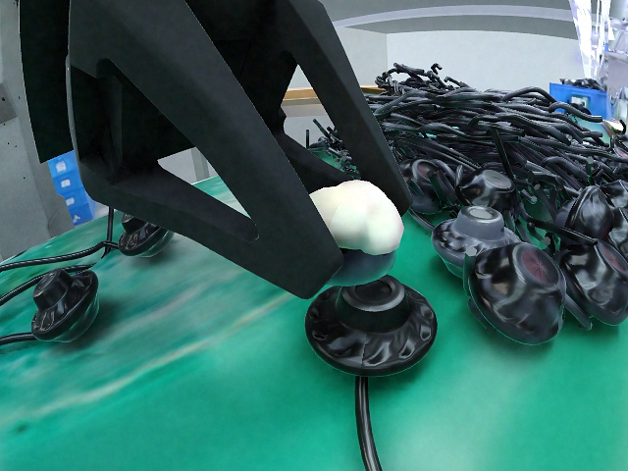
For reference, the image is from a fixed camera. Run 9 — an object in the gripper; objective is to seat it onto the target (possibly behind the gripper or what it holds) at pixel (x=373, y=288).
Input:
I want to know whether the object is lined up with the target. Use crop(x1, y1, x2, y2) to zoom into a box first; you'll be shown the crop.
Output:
crop(190, 160, 420, 390)
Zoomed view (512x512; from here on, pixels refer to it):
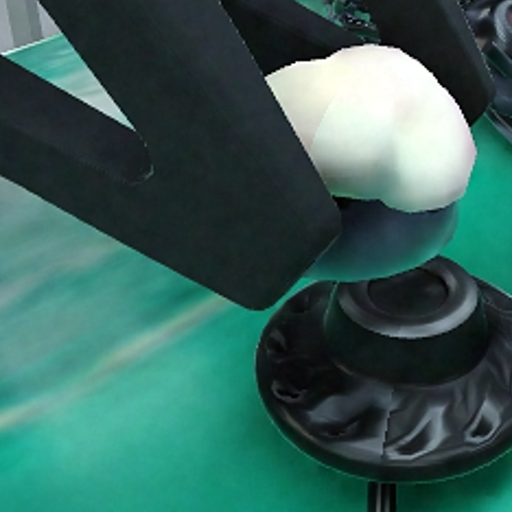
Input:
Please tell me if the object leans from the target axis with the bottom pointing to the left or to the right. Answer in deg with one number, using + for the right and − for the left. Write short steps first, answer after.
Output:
Bottom at (346, 213)
10 mm back along its center line: (343, 131)
If it were straight, that would be at (344, 132)
The difference has a component of 1.3 px to the left
At about 9.57 px/mm, that's 1.3 / 9.57 = 0.1 mm
Its top leans asin(0.1 / 10) = 1° that way, so its bottom points to the right
So: 1
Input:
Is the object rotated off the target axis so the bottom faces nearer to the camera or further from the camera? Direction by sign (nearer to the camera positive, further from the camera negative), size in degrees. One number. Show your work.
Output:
If it were straight, the object would be seen about 58° from end-on
It's seen about 58° from end-on
Its top leans 58 - 58 = 0°
So: 0
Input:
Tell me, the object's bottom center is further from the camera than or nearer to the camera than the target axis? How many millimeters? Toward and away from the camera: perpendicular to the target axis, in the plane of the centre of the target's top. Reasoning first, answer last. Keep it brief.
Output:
Bottom at (346, 213), target at (407, 286)
Gap along the axis ≈ 13.4 mm
Pushed straight on, it lands at (347, 306)
Its miss has a component of 20.7 px nearer to the camera
Scale that way ≈ 5.07 px/mm
Offset = 20.7 / 5.07 = 4.1 mm
So: 4.1 mm nearer
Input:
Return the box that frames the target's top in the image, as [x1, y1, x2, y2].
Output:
[335, 244, 480, 335]
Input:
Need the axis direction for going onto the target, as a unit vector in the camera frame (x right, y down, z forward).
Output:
[0.06, 0.88, 0.47]
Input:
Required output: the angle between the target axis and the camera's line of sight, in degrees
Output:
52
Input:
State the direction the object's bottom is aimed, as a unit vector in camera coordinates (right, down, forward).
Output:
[0.08, 0.88, 0.46]
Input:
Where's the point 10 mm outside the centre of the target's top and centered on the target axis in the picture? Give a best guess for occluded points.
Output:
(411, 219)
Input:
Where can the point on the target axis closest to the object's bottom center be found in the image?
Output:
(412, 195)
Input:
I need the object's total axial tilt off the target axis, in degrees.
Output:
1
